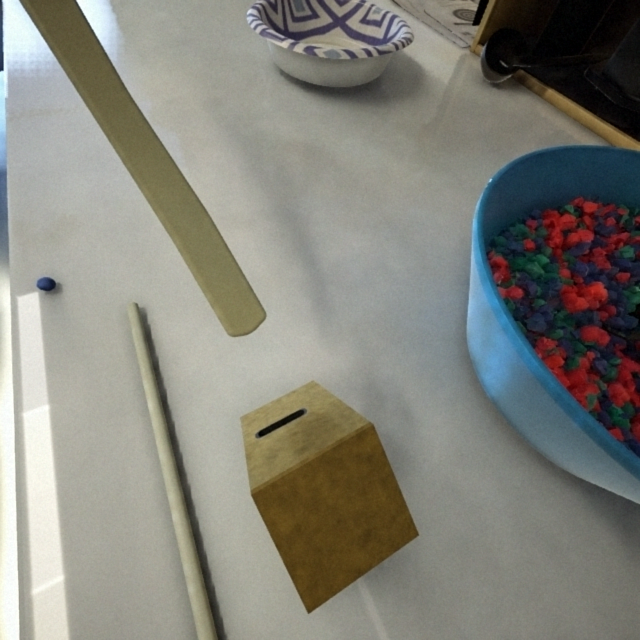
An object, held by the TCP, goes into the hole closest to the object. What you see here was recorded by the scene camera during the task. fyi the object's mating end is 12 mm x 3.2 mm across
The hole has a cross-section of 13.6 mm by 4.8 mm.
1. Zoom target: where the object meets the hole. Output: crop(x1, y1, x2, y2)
crop(90, 190, 420, 520)
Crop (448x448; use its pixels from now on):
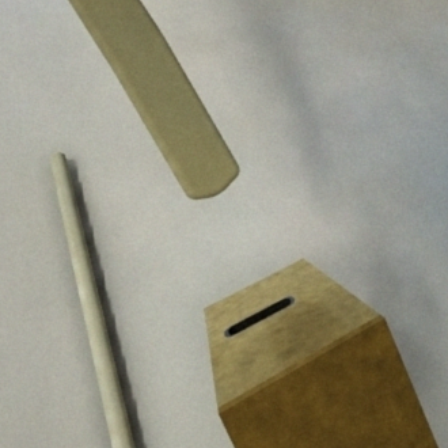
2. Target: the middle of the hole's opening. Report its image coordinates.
(260, 316)
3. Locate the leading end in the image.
(220, 193)
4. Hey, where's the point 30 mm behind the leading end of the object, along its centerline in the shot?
(142, 51)
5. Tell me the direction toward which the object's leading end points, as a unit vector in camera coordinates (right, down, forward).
[0.41, 0.87, 0.30]
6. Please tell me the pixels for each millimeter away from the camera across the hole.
1.8
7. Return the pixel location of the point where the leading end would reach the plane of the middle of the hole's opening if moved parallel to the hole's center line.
(270, 304)
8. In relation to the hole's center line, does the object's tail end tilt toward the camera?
yes
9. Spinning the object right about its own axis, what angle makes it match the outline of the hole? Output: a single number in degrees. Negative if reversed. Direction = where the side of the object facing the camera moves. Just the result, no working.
-8
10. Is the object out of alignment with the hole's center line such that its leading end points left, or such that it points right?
right
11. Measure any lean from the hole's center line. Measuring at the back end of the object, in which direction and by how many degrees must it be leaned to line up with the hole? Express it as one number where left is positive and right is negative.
-5°
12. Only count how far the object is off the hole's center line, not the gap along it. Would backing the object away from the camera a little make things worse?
Yes
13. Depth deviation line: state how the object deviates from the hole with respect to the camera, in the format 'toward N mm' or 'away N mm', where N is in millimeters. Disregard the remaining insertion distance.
away 4 mm
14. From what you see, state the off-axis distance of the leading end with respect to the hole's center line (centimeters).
0.4 cm
